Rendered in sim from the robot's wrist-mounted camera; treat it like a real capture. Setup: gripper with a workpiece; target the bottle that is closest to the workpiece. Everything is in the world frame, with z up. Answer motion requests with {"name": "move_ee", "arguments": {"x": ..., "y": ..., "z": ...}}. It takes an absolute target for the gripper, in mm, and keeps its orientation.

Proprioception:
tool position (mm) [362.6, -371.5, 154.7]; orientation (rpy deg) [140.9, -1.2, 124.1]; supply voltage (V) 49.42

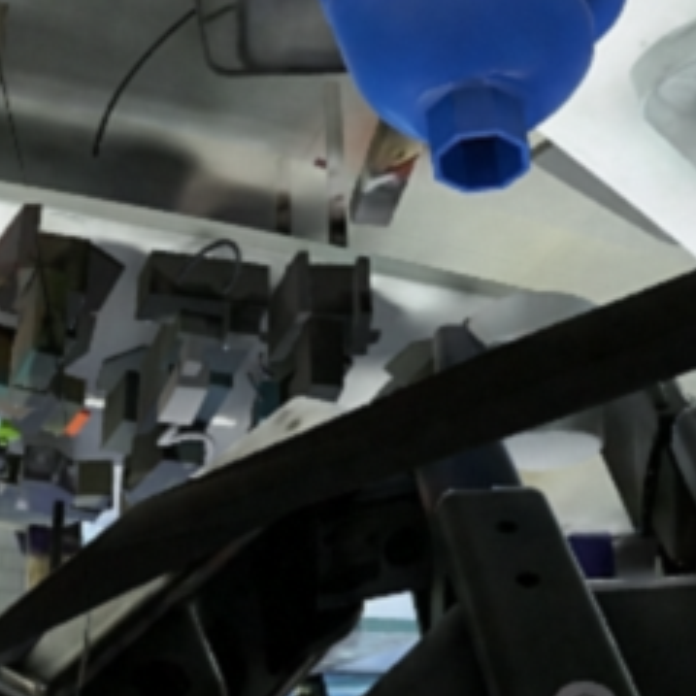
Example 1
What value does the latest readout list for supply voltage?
49.42 V
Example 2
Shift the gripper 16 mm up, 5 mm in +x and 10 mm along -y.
{"name": "move_ee", "arguments": {"x": 367.6, "y": -381.5, "z": 170.7}}
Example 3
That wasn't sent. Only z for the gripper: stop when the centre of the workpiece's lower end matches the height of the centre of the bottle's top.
{"name": "move_ee", "arguments": {"x": 362.6, "y": -371.5, "z": 120.4}}
